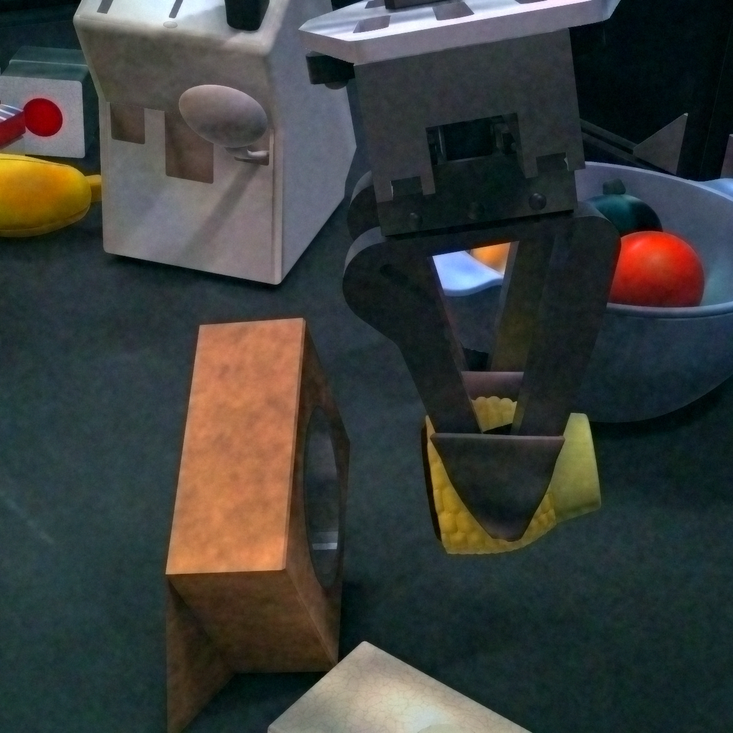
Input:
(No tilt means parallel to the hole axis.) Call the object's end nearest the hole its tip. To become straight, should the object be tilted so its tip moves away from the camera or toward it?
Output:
It should be tilted so its tip moves away from the camera.
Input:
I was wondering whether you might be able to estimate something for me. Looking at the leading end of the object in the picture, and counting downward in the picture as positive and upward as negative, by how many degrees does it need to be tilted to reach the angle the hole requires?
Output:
-5.0°
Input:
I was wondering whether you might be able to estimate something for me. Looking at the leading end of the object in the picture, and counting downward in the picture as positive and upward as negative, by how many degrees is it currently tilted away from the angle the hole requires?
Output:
+5.0°
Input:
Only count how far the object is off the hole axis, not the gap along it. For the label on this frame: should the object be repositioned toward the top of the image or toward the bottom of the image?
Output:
Bottom
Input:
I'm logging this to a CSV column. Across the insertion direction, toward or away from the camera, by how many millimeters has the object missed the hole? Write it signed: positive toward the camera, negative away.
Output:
5.6
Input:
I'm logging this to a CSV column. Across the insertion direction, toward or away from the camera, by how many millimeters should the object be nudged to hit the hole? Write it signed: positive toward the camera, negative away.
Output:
-5.6
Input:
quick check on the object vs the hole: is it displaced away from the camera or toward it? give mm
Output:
toward the camera, 5.6 mm
